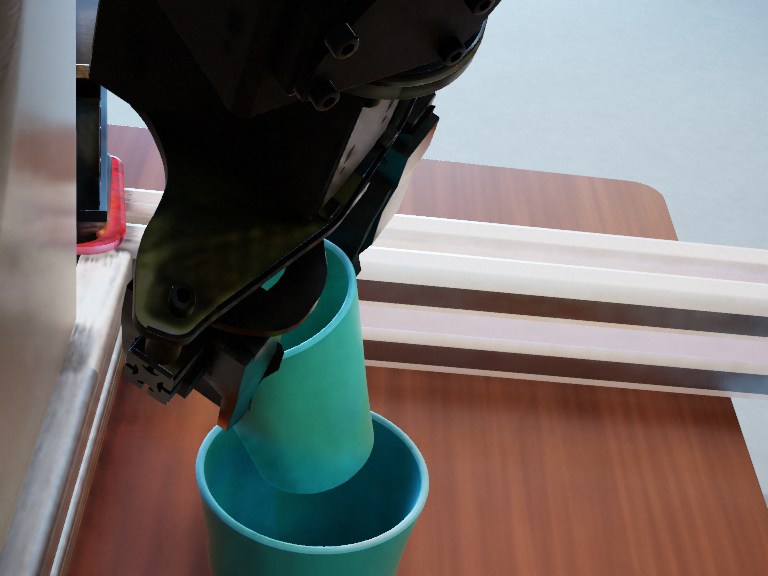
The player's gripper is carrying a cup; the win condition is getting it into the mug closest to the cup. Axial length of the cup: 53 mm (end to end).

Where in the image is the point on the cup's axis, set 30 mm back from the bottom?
[286, 365]

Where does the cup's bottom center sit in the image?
[315, 447]

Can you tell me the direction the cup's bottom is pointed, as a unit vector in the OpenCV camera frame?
[0.18, 0.72, 0.67]

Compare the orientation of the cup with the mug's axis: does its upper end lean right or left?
left

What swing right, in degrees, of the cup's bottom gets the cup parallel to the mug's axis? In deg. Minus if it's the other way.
-16.9

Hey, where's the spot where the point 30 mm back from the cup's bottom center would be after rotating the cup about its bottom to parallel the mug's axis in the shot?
[326, 349]

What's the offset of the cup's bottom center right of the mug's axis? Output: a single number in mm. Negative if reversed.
-0.3

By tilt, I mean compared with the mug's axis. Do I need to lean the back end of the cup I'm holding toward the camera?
No.

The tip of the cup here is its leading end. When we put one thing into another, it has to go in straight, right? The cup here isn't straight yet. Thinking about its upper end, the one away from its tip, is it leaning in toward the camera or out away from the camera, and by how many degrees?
In toward the camera, 10.9 degrees.

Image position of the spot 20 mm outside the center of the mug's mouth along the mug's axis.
[321, 405]

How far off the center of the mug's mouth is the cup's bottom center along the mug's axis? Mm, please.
6.8 mm

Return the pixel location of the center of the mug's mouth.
[313, 467]

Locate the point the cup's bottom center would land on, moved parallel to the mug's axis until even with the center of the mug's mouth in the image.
[312, 468]

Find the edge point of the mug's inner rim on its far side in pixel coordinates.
[321, 400]
